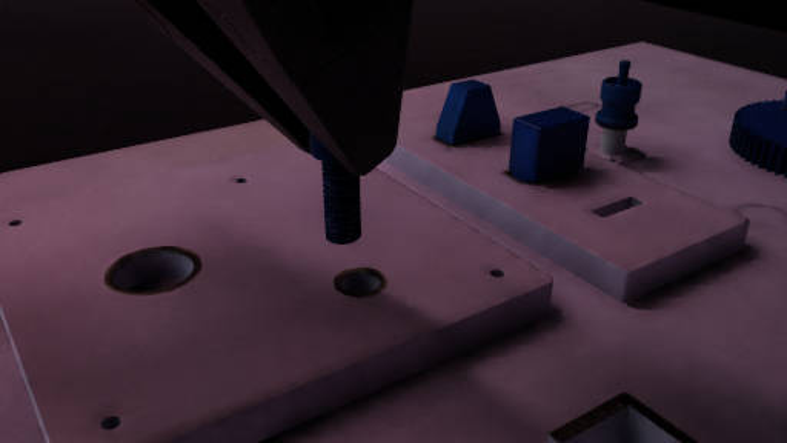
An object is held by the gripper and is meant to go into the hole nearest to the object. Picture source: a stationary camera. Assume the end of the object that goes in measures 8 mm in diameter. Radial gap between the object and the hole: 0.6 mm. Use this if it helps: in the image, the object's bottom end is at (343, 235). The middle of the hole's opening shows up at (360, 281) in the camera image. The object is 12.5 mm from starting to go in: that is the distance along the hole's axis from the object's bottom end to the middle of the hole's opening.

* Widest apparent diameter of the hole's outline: 40 px
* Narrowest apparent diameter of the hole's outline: 21 px
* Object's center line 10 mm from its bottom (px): (341, 195)
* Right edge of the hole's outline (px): (380, 281)
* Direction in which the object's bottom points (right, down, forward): [0.00, 0.88, 0.47]
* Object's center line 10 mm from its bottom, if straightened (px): (342, 194)
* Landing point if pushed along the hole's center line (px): (344, 283)
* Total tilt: 1°
